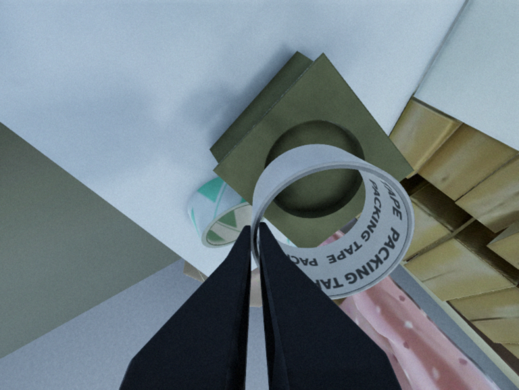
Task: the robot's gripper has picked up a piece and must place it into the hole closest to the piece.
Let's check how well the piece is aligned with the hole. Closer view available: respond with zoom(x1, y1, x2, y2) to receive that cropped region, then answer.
zoom(210, 110, 410, 310)
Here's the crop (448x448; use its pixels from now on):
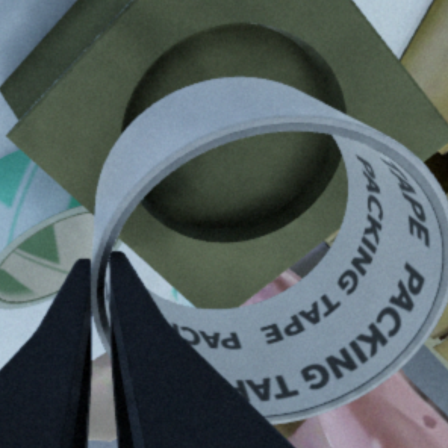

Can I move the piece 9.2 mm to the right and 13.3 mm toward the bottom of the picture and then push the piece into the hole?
Not yet. That move goes the wrong way. Swing the piece's rear end 2 degrees toward the top of the picture, pivoting on its leading end. Move the piece 9.2 mm to the right and 13.3 mm toward the top of the picture. Then push it straight in.

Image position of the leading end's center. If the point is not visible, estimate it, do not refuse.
[225, 209]

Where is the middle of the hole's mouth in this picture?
[232, 141]

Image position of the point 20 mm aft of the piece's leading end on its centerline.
[241, 238]

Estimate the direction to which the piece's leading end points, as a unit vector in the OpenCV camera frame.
[0.00, -0.38, 0.92]

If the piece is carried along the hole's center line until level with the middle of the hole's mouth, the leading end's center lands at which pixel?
[206, 175]

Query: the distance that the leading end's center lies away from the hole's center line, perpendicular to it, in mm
16.1
